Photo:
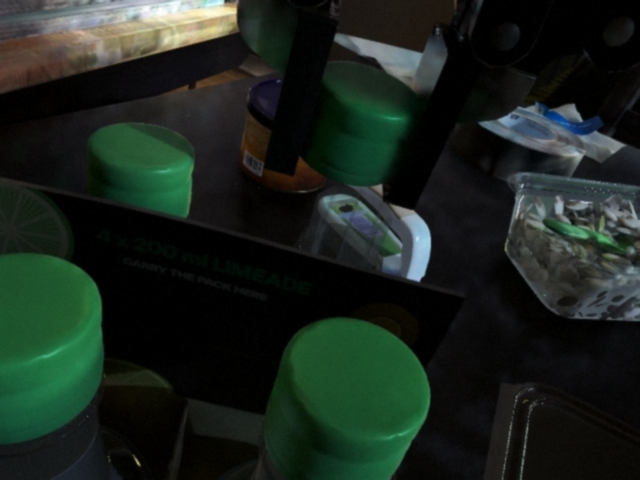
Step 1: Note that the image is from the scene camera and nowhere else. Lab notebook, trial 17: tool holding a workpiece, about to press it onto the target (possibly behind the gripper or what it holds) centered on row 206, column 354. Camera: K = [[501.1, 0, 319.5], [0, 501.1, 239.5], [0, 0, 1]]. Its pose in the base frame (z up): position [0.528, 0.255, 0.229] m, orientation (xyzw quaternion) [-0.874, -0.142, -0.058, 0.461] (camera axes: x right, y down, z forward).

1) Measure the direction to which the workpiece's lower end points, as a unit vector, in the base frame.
[-0.06, 0.09, -0.99]

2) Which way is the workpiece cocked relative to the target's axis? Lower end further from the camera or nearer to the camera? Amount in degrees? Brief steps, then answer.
Lower end at [344, 155]
10 mm back along its center line: [357, 119]
If it were straight, that would be at [355, 117]
The difference has a component of 1.4 px nearer to the camera
At about 1.55 px/mm, that's 1.4 / 1.55 = 0.9 mm
Its rear end leans asin(0.9 / 10) = 5° that way, so its lower end points further from the camera
Final answer: 5 deg further

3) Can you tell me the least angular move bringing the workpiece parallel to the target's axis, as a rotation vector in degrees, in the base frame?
[-5, -4, 0]

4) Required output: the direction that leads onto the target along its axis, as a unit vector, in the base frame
[0.00, 0.00, -1.00]

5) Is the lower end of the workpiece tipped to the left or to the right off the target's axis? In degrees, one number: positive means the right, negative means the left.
-4

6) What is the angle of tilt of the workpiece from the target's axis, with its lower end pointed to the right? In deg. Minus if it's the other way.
-4

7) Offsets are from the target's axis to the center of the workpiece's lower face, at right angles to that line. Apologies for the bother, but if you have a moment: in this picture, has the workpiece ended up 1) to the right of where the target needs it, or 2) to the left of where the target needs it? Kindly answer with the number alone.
2

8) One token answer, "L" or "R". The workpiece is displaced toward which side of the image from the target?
L
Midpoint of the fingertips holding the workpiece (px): [339, 169]
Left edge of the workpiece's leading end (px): [296, 137]
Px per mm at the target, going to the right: 3.9
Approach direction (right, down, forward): [-0.23, 0.79, 0.57]
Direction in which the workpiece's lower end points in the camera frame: [-0.27, 0.72, 0.64]
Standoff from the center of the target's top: 12.7 mm
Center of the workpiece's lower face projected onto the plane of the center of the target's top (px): [332, 198]
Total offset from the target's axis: 6.3 mm
